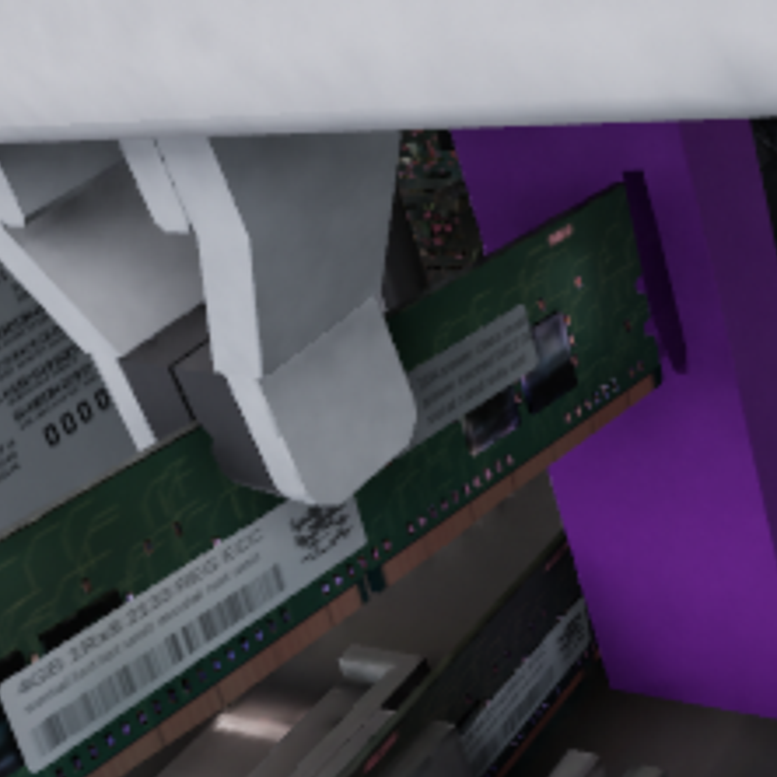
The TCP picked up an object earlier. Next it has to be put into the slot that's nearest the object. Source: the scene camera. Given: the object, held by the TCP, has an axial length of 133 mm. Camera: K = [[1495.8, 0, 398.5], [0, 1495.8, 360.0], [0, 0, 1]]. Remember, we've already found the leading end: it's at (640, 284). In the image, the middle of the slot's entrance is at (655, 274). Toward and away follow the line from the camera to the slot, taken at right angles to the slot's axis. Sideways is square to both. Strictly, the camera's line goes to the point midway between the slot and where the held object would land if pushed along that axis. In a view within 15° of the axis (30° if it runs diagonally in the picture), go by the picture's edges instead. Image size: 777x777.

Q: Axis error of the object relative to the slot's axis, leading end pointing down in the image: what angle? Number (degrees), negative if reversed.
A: 7
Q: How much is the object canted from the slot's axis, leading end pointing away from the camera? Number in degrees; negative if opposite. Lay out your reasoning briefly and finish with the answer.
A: If it were straight, the object would be seen about 39° from end-on
It's seen about 44° from end-on
Its rear end leans 44 - 39 = 5° away from the camera, so its leading end points towards the camera
Final answer: -5
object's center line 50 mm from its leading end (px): (401, 439)
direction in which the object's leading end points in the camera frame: [0.68, -0.41, 0.60]
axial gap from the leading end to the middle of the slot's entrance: 4.1 mm
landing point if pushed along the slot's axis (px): (653, 272)
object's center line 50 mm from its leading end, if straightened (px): (449, 464)
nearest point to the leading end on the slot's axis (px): (642, 286)
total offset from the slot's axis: 0.4 mm
